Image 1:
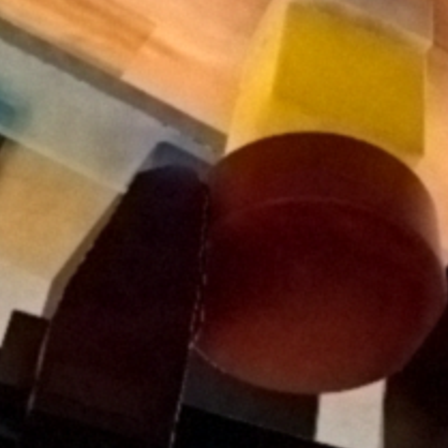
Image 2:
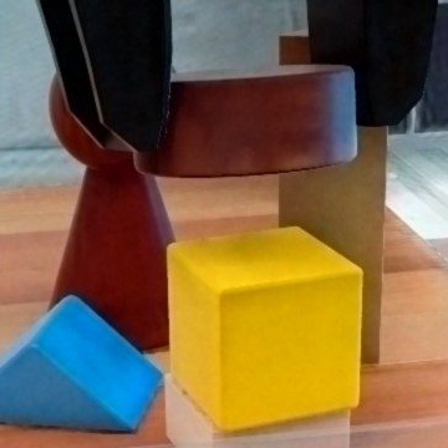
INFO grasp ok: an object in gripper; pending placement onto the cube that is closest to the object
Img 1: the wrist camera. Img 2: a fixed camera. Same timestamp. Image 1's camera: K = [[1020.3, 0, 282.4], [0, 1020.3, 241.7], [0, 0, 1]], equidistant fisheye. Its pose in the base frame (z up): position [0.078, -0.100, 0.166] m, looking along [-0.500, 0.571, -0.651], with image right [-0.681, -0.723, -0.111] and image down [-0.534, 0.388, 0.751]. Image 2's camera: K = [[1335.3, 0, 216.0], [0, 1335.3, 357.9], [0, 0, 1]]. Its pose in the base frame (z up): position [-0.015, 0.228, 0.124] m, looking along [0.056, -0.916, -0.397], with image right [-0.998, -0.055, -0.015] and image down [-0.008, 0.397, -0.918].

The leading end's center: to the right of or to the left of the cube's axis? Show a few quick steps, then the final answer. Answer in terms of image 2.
Leading end at [245, 164], cube at [262, 254]
Gap along the axis ≈ 16.3 mm
Pushed straight on, it lands at [246, 248]
Its miss has a component of 15.7 px left
Scale that way ≈ 5.34 px/mm
Offset = 15.7 / 5.34 = 2.9 mm
Answer: left
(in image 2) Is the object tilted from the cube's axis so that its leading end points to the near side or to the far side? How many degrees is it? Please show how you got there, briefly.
If it were straight, the object would be seen about 75° from end-on
It's seen about 84° from end-on
Its rear end leans 84 - 75 = 9° to the far side, so its leading end points to the near side
Answer: near side, 9°
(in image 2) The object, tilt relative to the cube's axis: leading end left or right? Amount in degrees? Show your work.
Leading end at [245, 164]
10 mm back along its center line: [242, 109]
If it were straight, that would be at [245, 110]
The difference has a component of 2.9 px left
At about 5.51 px/mm, that's 2.9 / 5.51 = 0.5 mm
Its rear end leans asin(0.5 / 10) = 3° that way, so its leading end points right
Answer: right, 3°
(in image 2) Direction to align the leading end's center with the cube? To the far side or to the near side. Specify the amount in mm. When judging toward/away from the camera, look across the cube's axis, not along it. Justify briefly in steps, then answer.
Image 2: leading end at [245, 164], cube at [262, 254]
Image 1: leading end at [311, 234], cube at [316, 181]
Let g be the gap along the axis, d the offset away from image 2's camera, and s the offset to the right in image 2
s ≈ -2.9 mm
In image 2 it looks 16.6 mm out along the axis: 0.95 g + 0.32 d = 16.6
In image 1 it looks 8.3 mm out along the axis: 0.72 g - 0.52 d + 0.46 s = 8.3
Solving: g = 16.2 mm, d = 3.9 mm
Answer: near side, 3.9 mm
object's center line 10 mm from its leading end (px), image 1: [309, 276]
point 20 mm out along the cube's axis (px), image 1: [304, 270]
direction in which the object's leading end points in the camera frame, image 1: [0.04, -0.65, 0.76]
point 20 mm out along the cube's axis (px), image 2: [261, 149]
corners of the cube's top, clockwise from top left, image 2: [164, 242], [299, 223], [365, 267], [218, 289]
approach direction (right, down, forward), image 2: [0.01, 0.92, 0.40]
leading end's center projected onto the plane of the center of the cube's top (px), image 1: [320, 162]
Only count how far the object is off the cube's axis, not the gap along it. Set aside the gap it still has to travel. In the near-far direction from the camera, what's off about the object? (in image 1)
It's too near the camera.
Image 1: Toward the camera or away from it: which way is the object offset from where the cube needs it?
Toward
